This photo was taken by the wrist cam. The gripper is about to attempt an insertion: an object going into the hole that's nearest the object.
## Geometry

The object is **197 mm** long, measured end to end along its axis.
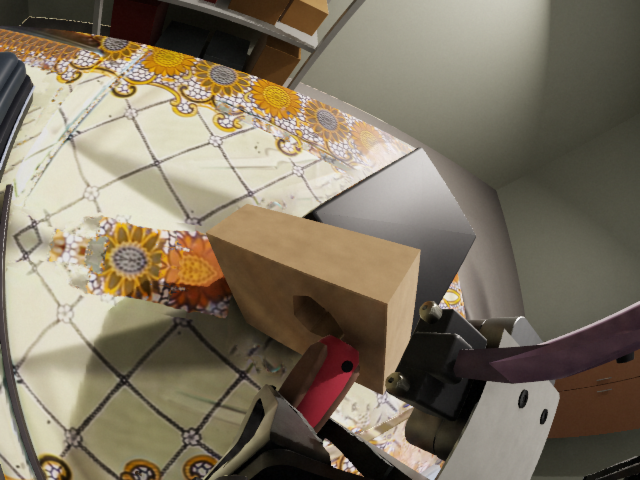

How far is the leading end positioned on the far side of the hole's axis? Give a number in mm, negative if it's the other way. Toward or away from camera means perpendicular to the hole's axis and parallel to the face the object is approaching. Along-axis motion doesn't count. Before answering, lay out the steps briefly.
Leading end at (345, 342), hole at (315, 319)
Gap along the axis ≈ 3.8 mm
Pushed straight in, it lands at (349, 336)
Its miss has a component of 6.1 px towards the camera
Scale that way ≈ 0.84 px/mm
Offset = 6.1 / 0.84 = 7.3 mm
Answer: -7.3

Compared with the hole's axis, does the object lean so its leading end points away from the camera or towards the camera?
towards

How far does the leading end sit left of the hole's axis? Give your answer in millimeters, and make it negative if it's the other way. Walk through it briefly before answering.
Leading end at (345, 342), hole at (315, 319)
Gap along the axis ≈ 3.8 mm
Pushed straight in, it lands at (349, 336)
Its miss has a component of 36.9 px right
Scale that way ≈ 1.87 px/mm
Offset = 36.9 / 1.87 = 19.7 mm
Answer: -19.7
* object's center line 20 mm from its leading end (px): (324, 374)
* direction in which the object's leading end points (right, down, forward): [0.54, -0.78, 0.33]
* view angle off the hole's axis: 64 degrees
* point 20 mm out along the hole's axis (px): (293, 345)
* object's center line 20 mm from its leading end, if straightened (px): (323, 371)
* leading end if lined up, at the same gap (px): (311, 324)
